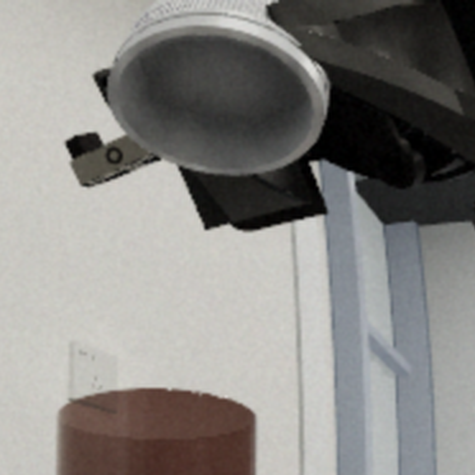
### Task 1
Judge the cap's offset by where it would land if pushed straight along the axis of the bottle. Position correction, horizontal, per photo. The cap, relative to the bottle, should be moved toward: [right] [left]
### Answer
Left

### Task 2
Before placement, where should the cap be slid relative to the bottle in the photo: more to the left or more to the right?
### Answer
It should be slid more to the left.

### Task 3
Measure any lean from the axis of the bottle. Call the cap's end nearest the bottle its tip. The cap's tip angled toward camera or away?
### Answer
toward

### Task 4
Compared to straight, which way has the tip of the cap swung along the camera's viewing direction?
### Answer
Toward the camera

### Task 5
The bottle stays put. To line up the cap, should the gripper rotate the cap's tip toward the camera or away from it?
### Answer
Rotate the tip 11° away from the camera.

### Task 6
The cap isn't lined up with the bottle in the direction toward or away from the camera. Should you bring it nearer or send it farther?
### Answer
Farther

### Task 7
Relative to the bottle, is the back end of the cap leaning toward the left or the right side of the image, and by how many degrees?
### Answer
Toward the right side, 10 degrees

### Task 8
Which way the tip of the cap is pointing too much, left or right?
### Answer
It points too much to the left.

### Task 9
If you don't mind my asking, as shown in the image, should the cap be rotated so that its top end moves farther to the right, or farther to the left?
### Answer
Its top end should move 10° farther to the left.
